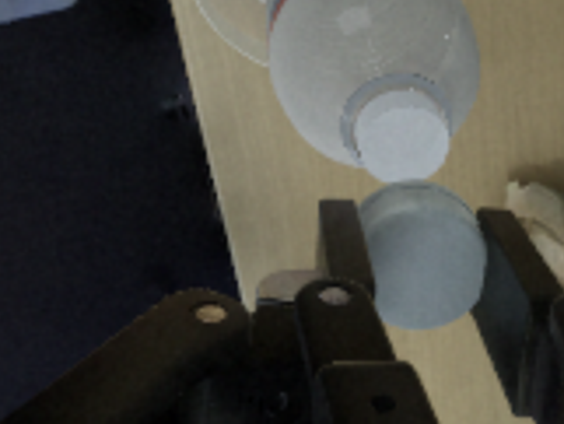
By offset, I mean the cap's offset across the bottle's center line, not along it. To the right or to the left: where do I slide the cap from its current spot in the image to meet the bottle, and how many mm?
To the right, 5.2 mm
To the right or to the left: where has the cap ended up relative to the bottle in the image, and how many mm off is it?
To the left, 5.2 mm
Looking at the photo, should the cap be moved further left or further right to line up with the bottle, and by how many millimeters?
Further right, 5.2 mm
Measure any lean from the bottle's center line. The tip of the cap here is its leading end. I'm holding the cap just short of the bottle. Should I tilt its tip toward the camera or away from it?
Toward the camera.
